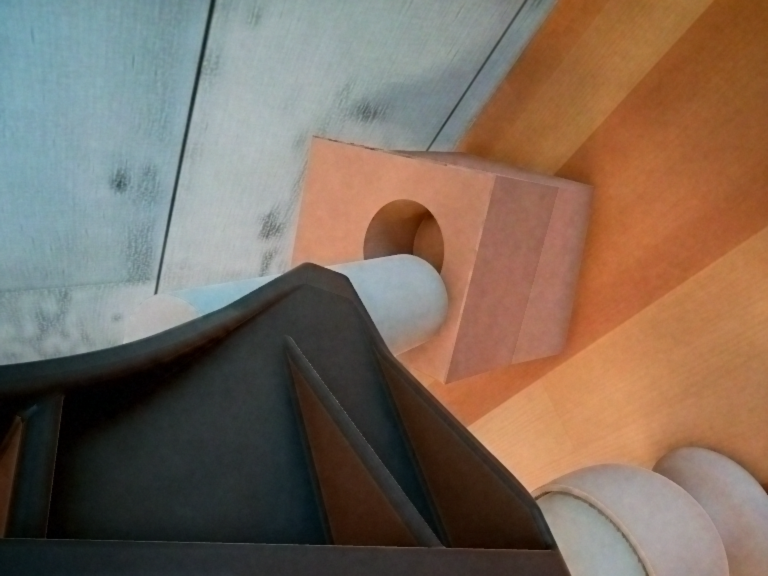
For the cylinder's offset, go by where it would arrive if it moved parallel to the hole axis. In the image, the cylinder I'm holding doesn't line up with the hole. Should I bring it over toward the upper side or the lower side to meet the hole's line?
upper
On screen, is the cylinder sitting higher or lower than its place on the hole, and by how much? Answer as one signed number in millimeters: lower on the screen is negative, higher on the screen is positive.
-15 mm
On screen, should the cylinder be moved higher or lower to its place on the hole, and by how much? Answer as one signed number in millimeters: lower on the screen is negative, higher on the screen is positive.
+15 mm
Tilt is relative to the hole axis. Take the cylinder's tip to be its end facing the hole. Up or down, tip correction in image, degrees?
Down 5°
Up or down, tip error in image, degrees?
Up 5°
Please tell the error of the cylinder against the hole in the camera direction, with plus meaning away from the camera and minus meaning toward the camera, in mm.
-3 mm
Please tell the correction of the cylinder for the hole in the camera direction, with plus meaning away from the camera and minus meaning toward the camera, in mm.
+3 mm
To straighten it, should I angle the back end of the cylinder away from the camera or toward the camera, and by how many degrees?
Away from the camera, 10 degrees
